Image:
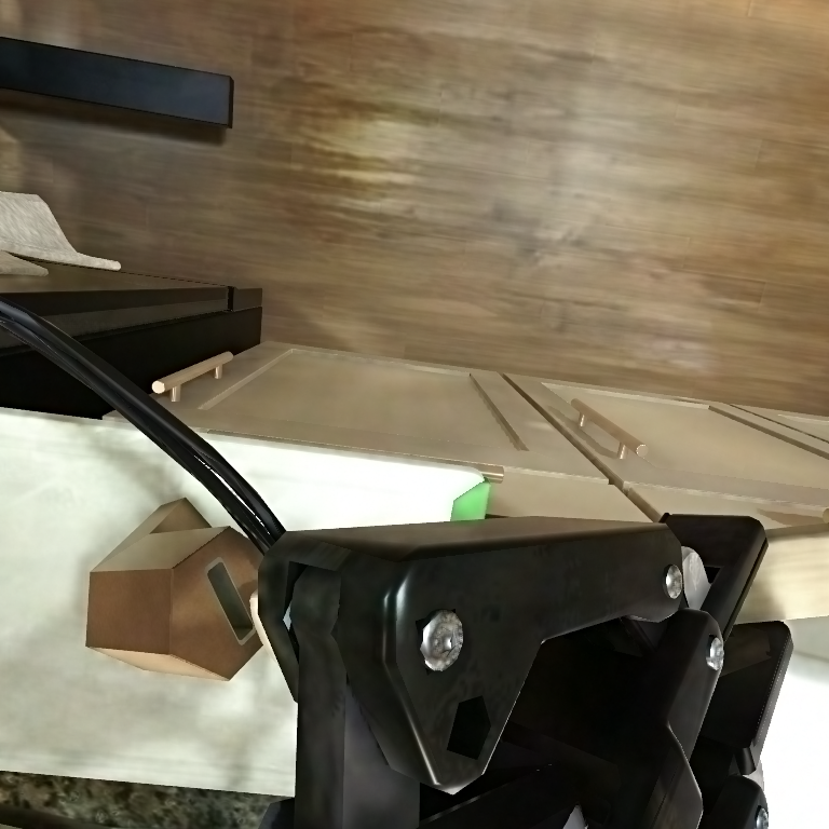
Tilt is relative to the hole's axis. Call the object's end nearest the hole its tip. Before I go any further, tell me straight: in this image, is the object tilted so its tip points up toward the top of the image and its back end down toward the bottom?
No
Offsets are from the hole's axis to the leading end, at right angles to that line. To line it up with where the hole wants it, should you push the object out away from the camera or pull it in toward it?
Pull in
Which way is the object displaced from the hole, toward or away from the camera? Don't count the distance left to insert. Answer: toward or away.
away
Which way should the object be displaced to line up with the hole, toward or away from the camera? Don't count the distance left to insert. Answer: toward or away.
toward
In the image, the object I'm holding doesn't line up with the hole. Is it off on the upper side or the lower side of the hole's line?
lower
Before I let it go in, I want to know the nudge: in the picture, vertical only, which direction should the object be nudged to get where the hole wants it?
Up
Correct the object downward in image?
No
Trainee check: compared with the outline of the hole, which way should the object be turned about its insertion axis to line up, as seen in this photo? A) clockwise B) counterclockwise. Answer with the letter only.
B
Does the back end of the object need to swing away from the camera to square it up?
No
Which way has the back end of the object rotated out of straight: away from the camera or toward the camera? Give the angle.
Away from the camera, 8°
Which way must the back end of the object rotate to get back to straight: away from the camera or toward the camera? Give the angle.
Toward the camera, 8°
